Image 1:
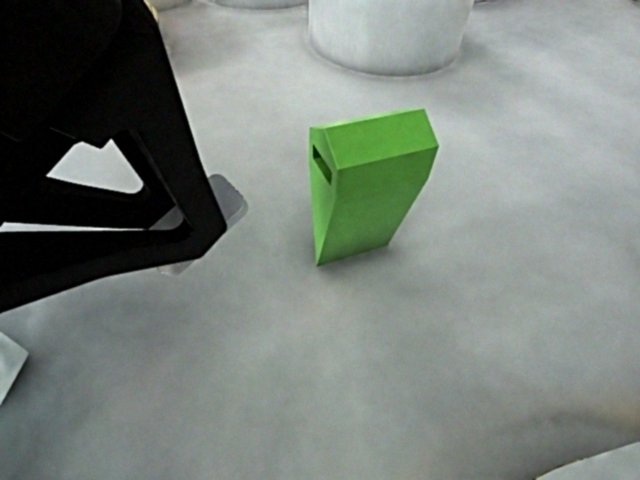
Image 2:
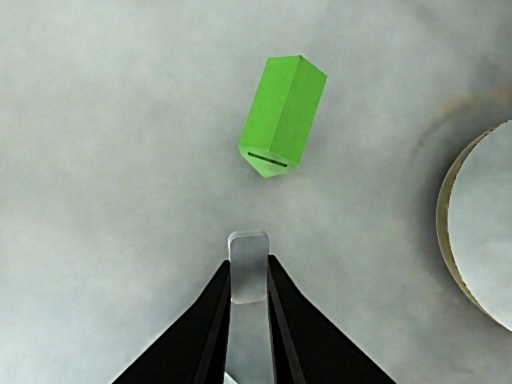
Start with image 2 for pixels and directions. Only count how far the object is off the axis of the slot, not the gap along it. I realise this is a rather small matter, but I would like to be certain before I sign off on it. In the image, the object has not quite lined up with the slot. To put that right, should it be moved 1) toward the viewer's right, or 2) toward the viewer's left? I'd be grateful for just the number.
2
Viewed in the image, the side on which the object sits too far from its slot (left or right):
Right
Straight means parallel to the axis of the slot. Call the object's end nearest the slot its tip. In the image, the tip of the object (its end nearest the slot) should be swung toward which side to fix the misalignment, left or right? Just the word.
right
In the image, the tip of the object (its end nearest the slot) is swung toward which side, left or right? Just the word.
left
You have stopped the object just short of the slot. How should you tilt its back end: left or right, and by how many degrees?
Left, 16.7°
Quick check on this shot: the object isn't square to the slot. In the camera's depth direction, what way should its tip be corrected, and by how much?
Away from the camera, 23.4°
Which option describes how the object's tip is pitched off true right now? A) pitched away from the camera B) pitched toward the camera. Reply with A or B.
B
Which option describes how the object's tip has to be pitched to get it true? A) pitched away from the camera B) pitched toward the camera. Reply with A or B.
A
